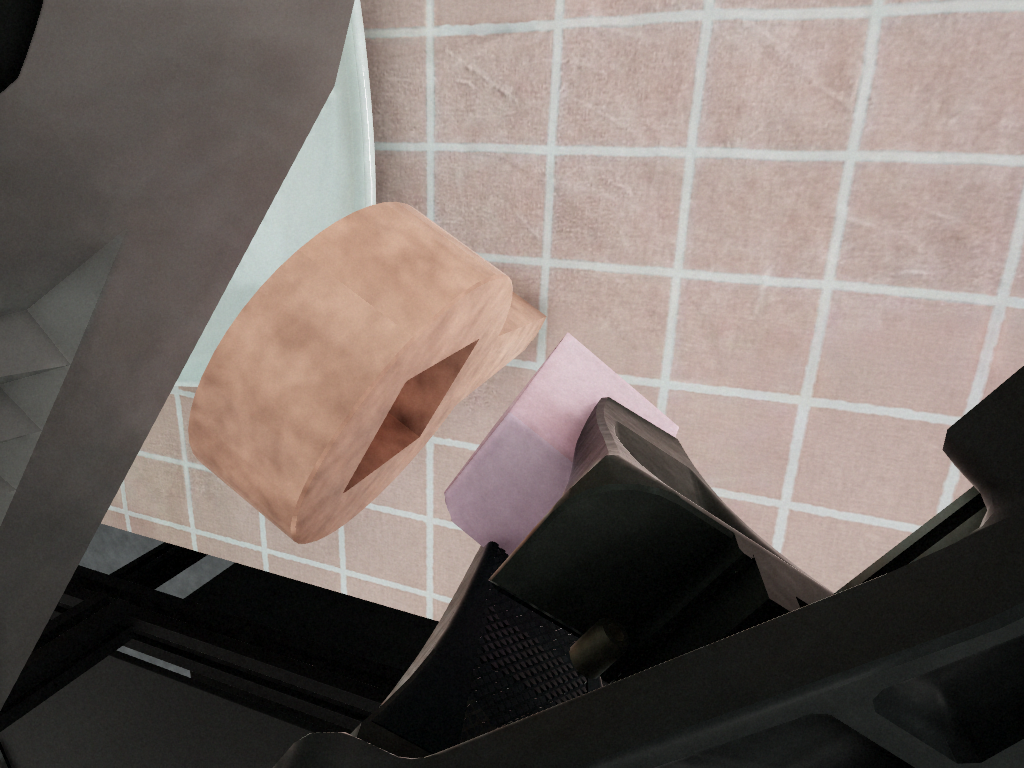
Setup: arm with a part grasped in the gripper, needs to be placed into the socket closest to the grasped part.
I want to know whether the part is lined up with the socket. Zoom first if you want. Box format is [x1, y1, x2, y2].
[210, 70, 730, 590]
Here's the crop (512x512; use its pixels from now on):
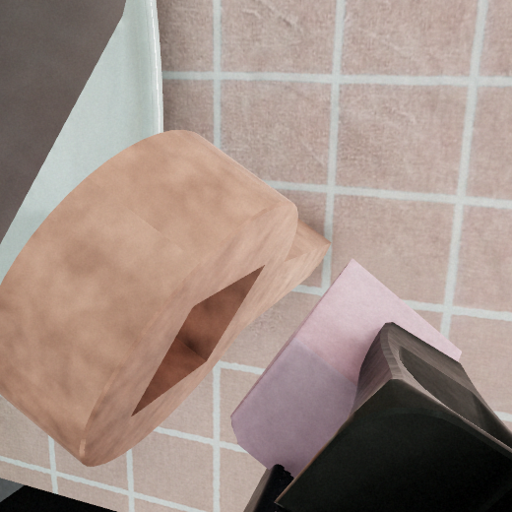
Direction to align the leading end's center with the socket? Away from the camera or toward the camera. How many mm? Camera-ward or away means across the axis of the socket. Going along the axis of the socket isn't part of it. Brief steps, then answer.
Leading end at (287, 341), socket at (201, 336)
Gap along the axis ≈ 20.2 mm
Pushed straight in, it lands at (218, 289)
Its miss has a component of 16.0 px toward the camera
Scale that way ≈ 0.96 px/mm
Offset = 16.0 / 0.96 = 16.7 mm
Answer: 16.7 mm away
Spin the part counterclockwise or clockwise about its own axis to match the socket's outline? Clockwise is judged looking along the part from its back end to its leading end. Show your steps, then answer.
Across its leading end, its midline runs from (252, 386) to (327, 290)
Matched to the socket, that would run from (247, 392) to (331, 285)
So it's rolled about 10° counterclockwise
Answer: clockwise
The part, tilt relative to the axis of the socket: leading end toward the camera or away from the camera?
toward
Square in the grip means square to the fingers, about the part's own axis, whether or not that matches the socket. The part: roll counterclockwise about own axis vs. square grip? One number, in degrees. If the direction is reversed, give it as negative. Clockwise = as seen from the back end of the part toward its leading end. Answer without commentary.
11
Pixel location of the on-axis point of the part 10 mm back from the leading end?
(321, 368)
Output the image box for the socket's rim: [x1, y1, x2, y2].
[129, 264, 265, 418]
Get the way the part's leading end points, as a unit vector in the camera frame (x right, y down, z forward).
[-0.79, -0.61, 0.01]
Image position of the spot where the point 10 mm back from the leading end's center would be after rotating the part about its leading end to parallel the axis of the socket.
(322, 368)
